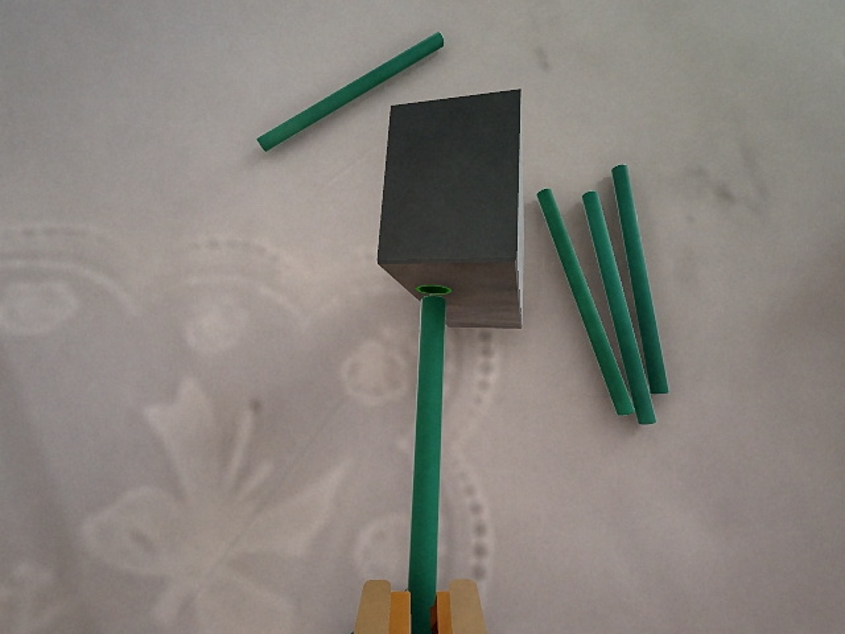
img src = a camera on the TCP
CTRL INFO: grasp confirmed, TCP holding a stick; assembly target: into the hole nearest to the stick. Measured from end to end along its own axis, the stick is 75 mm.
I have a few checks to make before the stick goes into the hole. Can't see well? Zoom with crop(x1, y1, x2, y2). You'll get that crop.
crop(300, 240, 520, 460)
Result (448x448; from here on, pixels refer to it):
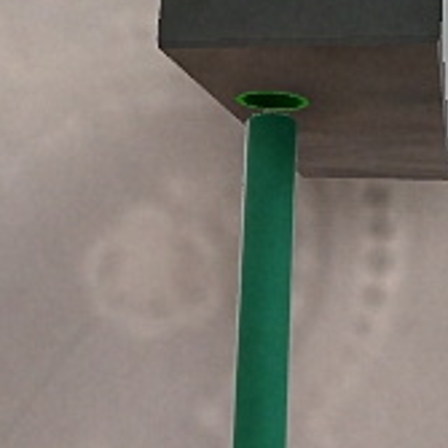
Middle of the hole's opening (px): (272, 101)
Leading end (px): (271, 118)
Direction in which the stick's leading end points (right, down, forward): [0.04, -0.97, 0.23]
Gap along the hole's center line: 1.9 mm
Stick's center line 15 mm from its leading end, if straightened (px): (262, 271)
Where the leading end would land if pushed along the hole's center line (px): (273, 100)

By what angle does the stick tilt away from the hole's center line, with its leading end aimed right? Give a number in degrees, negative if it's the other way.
-1.2

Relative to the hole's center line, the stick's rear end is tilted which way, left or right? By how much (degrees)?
1.2° right

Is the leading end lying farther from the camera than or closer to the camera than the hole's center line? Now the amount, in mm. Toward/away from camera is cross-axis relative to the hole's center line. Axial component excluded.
0.4 mm closer
